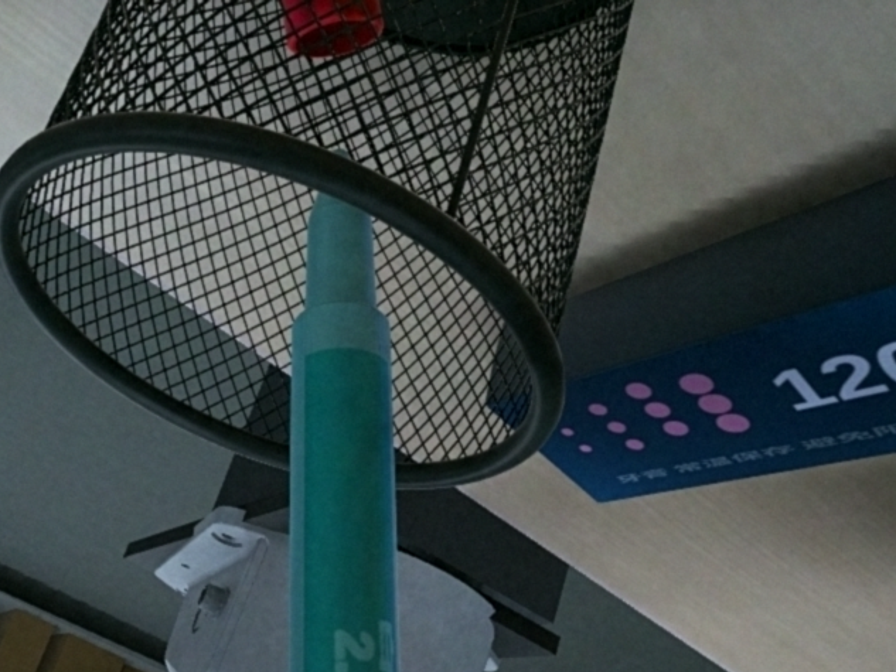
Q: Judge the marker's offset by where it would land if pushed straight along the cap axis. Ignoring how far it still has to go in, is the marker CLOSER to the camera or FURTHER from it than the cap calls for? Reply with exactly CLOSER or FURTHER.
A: FURTHER
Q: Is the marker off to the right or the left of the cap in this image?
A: The left
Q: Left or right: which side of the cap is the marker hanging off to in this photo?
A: left
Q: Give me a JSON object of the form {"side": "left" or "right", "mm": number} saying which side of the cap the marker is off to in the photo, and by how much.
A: {"side": "left", "mm": 2.8}
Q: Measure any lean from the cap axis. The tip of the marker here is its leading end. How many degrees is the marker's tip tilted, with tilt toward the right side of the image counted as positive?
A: 7°
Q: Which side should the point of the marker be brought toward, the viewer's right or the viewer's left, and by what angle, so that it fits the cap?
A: The viewer's left, 7°
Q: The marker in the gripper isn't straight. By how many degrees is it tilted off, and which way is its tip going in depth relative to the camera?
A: 25°, tip away from the camera
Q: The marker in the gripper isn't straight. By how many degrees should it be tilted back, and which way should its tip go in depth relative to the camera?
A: 25°, tip toward the camera
